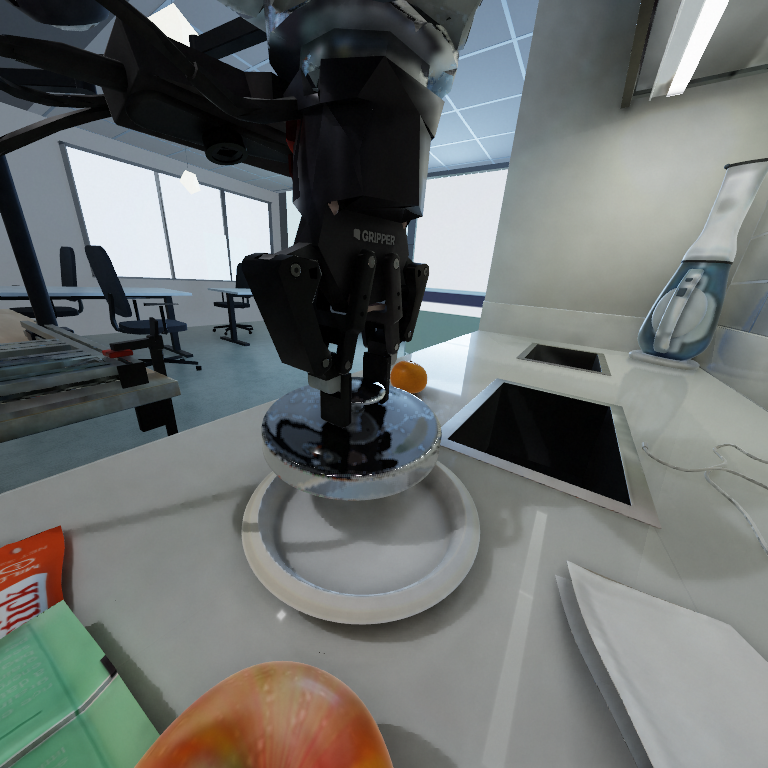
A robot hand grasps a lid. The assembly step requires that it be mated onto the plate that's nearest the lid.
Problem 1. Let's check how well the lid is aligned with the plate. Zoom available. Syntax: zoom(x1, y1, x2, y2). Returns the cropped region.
zoom(100, 280, 570, 750)
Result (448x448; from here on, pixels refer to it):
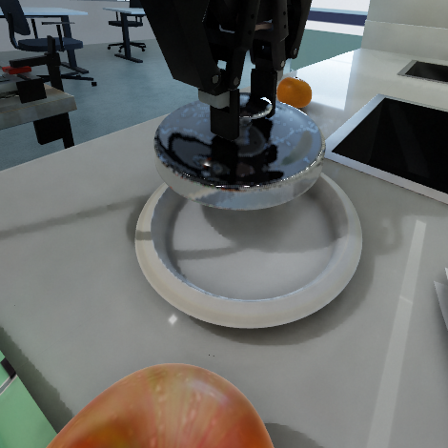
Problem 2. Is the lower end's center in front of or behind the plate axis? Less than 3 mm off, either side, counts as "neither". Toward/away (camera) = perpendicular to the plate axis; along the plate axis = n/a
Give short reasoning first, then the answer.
Lower end at [242, 147], plate at [253, 205]
Gap along the axis ≈ 26.2 mm
Pushed straight on, it lands at [241, 175]
Its miss has a component of 30.2 px away from the viewer
Scale that way ≈ 0.84 px/mm
Offset = 30.2 / 0.84 = 36.0 mm
=> Behind
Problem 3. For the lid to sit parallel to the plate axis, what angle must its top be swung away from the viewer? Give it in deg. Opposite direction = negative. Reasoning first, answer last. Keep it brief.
If it were straight, the lid would be seen about 60° from end-on
It's seen about 55° from end-on
Its top leans 60 - 55 = 5° toward the viewer, so its lower end points away from the viewer
=> 5
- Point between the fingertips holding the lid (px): [245, 125]
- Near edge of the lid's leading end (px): [236, 211]
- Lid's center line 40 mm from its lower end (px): [244, 103]
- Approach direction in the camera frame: [-0.07, 0.94, 0.34]
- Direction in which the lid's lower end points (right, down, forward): [-0.09, 0.90, 0.42]
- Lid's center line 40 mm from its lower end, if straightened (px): [243, 101]
